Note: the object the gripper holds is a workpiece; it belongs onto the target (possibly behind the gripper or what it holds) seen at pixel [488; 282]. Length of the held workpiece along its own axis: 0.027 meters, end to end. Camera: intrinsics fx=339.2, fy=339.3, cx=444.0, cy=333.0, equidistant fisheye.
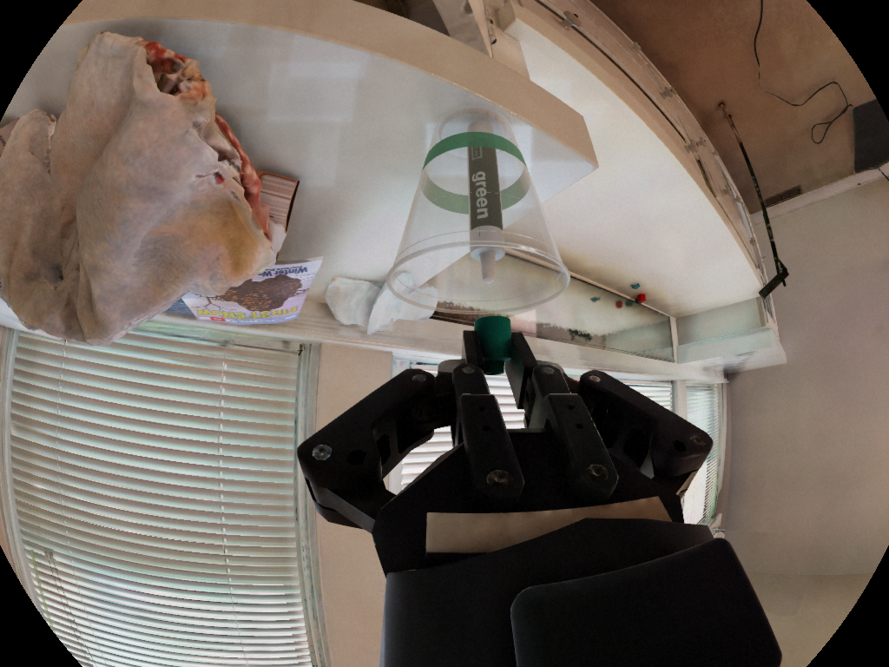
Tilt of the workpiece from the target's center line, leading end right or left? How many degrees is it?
0 degrees

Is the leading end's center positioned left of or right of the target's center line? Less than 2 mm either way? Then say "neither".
neither

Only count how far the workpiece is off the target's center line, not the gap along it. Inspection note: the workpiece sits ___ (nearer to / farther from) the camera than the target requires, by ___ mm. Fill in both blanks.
Farther from, 10.3 mm

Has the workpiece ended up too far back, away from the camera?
Yes

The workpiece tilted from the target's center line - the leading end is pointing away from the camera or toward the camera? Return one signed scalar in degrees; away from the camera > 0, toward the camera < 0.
1
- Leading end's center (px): [492, 320]
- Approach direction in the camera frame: [0.01, -0.97, 0.23]
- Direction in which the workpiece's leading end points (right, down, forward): [0.02, -0.97, 0.25]
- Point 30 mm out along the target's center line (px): [490, 342]
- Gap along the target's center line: 16.2 mm
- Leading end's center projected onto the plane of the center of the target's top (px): [491, 290]
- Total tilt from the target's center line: 1 degree
